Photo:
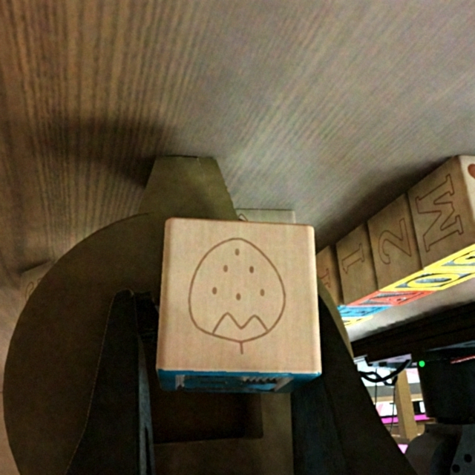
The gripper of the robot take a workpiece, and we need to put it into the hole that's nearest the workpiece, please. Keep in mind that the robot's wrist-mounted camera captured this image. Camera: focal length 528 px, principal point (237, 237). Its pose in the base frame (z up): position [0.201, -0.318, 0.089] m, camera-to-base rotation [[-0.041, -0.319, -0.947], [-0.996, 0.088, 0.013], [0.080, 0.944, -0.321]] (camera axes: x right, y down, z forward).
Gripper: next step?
Swing the workpiece's tail end 8.4° right and 2.9° down in the image, pivoting on its leading end. Twist it 4.4° counterclockwise, as seen from its tail end. Shift the workpiece 5.6 mm left and 9.2 mm down in the image. Then guide it straight in.

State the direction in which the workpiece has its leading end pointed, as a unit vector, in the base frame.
[-0.99, 0.15, 0.06]

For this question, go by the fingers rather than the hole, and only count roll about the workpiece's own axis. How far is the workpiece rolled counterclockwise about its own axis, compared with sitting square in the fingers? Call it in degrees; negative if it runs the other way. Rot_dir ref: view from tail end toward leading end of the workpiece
-0.8

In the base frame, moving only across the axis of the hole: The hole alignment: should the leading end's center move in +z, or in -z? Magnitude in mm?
+z, 8.7 mm

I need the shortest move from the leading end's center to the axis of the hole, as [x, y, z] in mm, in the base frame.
[1.8, 6.1, 8.7]

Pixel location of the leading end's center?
(227, 328)

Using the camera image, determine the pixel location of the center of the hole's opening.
(194, 371)

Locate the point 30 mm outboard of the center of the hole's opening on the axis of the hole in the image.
(220, 356)

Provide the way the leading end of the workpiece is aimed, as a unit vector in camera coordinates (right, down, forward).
[-0.11, 0.39, 0.92]

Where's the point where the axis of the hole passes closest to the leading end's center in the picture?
(203, 366)

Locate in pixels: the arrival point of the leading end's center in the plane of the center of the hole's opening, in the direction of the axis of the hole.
(216, 336)
